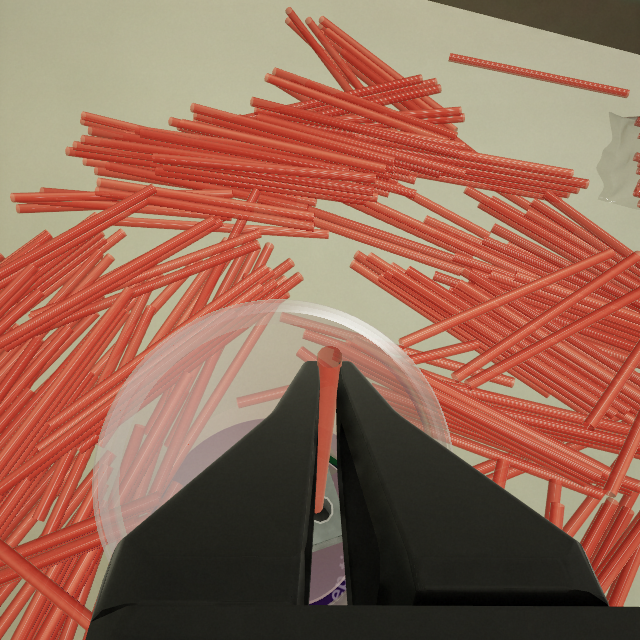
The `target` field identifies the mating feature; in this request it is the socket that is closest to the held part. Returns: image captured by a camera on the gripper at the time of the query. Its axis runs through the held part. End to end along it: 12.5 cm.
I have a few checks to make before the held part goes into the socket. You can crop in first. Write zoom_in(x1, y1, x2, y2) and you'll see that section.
zoom_in(260, 460, 360, 560)
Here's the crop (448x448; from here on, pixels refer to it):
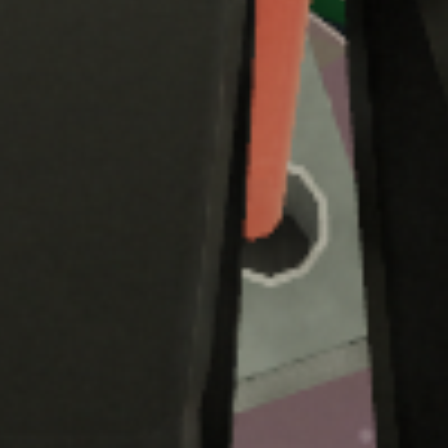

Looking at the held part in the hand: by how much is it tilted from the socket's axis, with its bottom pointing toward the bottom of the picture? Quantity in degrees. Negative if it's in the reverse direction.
5

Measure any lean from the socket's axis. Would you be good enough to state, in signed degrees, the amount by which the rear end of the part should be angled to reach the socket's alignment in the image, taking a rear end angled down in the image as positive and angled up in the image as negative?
+5°
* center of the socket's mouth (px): (268, 220)
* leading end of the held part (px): (251, 207)
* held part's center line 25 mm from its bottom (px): (258, 128)
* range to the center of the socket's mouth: 24.8 cm
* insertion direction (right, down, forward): [-0.02, 0.46, 0.89]
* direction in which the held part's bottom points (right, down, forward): [-0.03, 0.53, 0.85]

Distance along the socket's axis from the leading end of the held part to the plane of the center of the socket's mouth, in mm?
Unclear from nearly end-on: roughly 0 to 18 mm. A side view would help.
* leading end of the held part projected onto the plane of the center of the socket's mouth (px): (250, 222)
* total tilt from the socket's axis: 5°
